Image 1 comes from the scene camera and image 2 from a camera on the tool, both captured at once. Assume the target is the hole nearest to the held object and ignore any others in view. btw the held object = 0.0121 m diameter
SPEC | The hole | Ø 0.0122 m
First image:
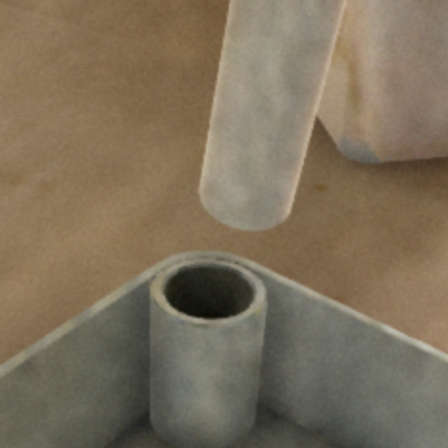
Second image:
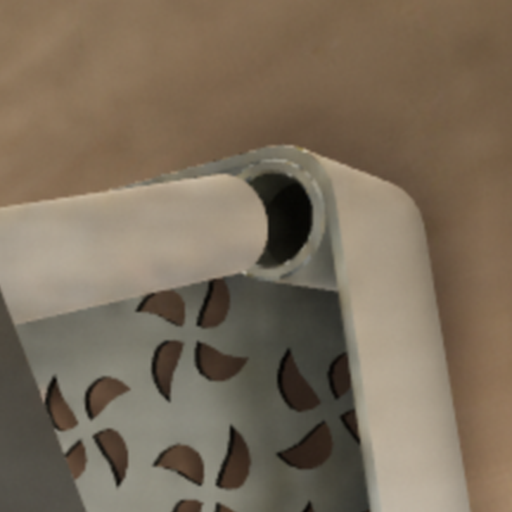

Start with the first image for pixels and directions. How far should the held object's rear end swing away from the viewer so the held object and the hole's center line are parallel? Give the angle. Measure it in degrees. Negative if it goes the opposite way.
12
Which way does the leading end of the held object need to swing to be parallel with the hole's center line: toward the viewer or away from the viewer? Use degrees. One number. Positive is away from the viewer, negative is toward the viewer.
-12
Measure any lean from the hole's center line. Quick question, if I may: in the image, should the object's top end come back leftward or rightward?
It should come back 5° leftward.
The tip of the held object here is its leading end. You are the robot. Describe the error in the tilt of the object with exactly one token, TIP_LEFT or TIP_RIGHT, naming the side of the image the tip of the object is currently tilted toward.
TIP_LEFT
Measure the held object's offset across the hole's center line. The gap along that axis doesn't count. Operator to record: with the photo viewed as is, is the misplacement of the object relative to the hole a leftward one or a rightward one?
Rightward
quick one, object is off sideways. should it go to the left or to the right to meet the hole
to the left
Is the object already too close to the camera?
No
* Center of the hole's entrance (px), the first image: (209, 290)
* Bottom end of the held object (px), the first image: (245, 199)
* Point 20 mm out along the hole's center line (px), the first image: (215, 168)
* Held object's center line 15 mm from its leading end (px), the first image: (264, 113)
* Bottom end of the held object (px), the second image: (227, 224)
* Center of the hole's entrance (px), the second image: (269, 218)
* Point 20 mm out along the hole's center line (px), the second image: (184, 200)
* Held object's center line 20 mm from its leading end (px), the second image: (121, 244)
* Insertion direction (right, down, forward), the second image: [0.66, 0.13, 0.74]
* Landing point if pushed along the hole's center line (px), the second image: (291, 236)
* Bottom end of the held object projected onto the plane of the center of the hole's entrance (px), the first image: (238, 289)
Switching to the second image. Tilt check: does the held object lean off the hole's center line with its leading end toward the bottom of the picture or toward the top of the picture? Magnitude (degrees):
13° up
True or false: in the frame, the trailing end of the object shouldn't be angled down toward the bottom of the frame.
True
